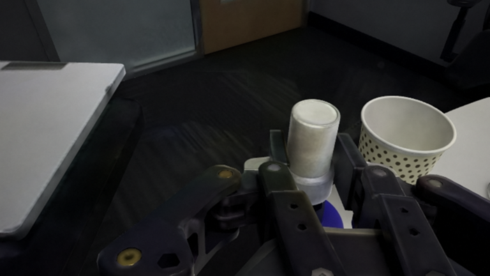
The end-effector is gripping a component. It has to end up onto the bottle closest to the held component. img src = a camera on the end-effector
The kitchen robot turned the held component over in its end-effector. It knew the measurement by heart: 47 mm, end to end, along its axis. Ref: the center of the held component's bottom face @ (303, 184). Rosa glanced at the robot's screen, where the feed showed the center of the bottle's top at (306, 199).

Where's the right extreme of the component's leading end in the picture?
(331, 189)

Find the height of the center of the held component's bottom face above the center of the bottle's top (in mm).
20.0

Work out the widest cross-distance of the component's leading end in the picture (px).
56

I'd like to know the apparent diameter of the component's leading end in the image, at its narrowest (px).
40

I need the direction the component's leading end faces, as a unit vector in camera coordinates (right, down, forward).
[-0.01, 0.77, 0.64]

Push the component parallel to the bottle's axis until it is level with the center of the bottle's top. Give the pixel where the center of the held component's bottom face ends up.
(300, 208)

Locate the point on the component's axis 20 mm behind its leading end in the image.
(308, 156)

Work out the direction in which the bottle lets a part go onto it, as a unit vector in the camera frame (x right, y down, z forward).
[0.01, 0.77, 0.64]

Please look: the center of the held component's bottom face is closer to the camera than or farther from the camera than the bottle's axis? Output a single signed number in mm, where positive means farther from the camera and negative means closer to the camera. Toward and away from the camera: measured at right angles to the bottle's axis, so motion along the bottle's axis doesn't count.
-7.3

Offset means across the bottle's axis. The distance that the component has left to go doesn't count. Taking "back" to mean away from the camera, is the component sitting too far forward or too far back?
too far forward
